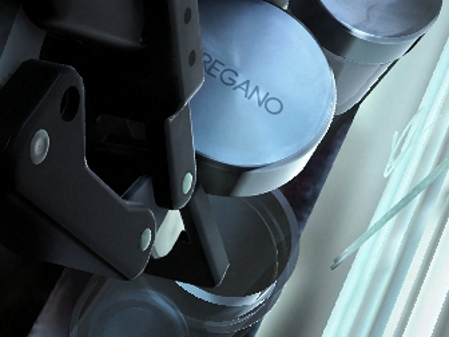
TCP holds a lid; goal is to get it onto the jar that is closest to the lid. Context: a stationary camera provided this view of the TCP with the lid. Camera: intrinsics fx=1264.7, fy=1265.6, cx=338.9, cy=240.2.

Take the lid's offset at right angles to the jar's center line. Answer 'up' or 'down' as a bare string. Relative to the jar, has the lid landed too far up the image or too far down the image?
up
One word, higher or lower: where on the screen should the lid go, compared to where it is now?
lower
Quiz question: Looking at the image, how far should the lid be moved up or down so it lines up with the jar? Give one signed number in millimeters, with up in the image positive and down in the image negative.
-13.8 mm
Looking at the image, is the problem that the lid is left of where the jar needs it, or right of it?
It's left of it.
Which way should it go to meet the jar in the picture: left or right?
Right
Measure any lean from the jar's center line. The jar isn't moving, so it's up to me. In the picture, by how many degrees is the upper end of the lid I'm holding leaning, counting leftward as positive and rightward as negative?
5°
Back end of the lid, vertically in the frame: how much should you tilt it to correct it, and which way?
2°, down
